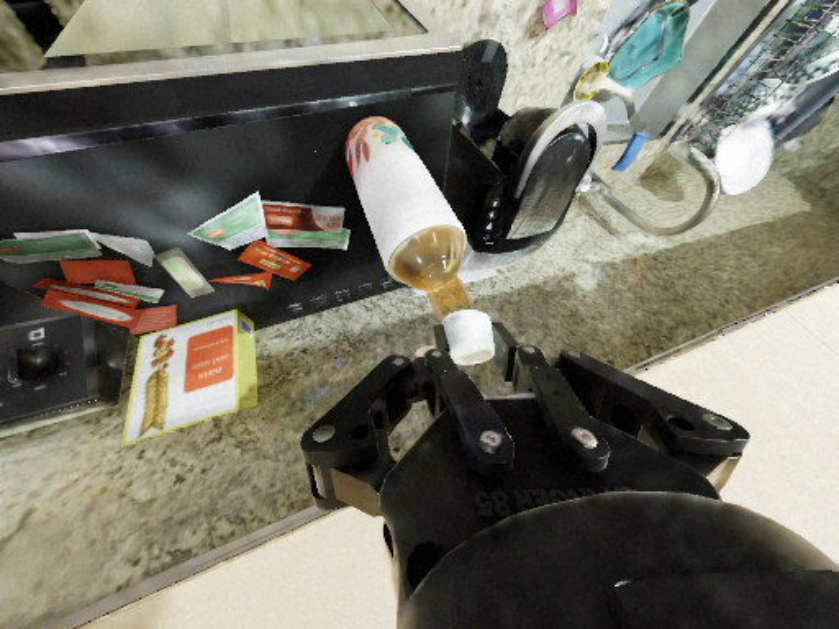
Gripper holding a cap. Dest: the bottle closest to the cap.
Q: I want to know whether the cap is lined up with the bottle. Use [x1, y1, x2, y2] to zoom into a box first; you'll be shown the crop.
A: [410, 250, 580, 420]
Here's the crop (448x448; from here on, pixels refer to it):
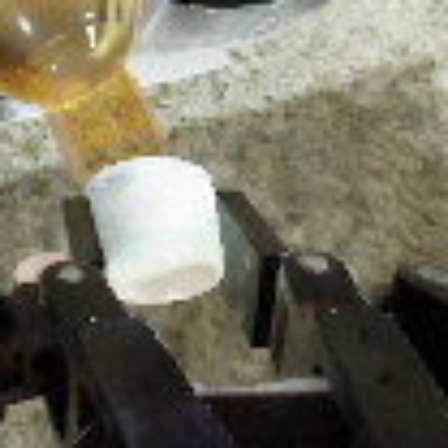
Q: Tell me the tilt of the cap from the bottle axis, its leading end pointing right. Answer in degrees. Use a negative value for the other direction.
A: 19
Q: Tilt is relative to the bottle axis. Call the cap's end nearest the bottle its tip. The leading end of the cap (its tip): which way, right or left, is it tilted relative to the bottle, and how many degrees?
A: Right, 19°
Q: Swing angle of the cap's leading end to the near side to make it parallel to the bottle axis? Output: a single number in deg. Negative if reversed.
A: 11
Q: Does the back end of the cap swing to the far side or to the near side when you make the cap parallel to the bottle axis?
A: far side
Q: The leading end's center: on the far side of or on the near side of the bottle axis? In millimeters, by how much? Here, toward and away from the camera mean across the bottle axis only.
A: Hard to tell from this view: probably between 4.0 mm to the near side and 9.0 mm to the far side. A closer look or another angle would help.
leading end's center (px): [146, 189]
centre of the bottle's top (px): [122, 162]
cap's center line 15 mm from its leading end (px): [151, 243]
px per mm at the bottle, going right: 3.9
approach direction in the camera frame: [-0.35, -0.83, 0.44]
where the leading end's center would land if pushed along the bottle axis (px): [132, 161]
